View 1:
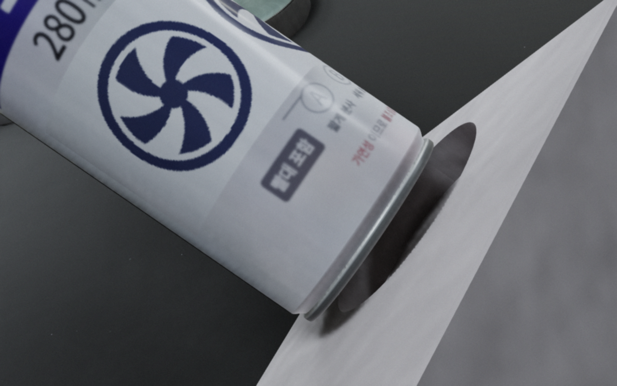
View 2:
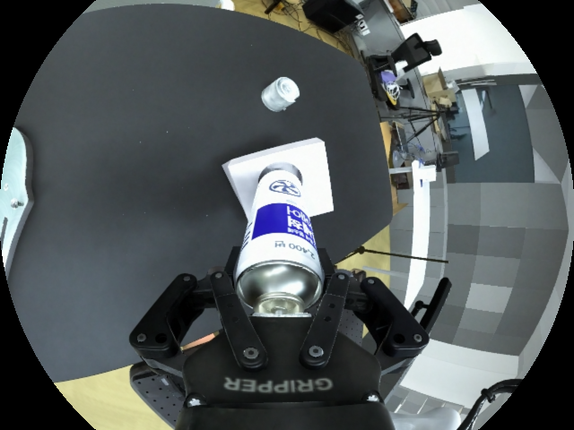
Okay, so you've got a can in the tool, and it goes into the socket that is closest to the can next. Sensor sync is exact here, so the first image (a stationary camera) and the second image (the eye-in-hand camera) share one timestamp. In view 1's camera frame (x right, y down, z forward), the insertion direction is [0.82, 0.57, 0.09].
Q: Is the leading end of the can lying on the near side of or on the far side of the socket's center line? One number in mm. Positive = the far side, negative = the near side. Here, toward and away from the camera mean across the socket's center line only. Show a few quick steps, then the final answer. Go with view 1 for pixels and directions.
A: View 1: leading end at (372, 232), socket at (403, 215)
View 2: leading end at (279, 190), socket at (280, 183)
Let g be the gap along the axis, d the offset away from view 1's camera, and s the offset downward in view 1
s ≈ 8.6 mm
In view 1 it looks 4.4 mm out along the axis: 0.98 g + 0.2 d = 4.4
In view 2 it looks -3.7 mm across the axis (right is positive): -0.92 d - 0.39 s = -3.7
Solving: g = 4.4 mm, d = 0.4 mm
=> +0.4

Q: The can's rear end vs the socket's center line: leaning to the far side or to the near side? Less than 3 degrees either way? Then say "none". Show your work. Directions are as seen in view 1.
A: If it were straight, the can would be seen about 79° from end-on
It's seen about 85° from end-on
Its rear end leans 85 - 79 = 6° to the far side, so its leading end points to the near side
=> far side

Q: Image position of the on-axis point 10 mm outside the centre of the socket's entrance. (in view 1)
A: (373, 194)

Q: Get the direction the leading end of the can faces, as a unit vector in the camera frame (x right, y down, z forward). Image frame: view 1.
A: [0.83, 0.56, -0.01]

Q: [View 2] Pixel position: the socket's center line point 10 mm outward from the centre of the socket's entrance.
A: (281, 185)

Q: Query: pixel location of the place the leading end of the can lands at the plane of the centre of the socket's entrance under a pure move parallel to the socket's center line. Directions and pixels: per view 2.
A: (279, 188)

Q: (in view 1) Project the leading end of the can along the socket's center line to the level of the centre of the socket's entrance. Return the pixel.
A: (385, 241)

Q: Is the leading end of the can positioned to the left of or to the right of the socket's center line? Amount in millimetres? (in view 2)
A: 3.5 mm left
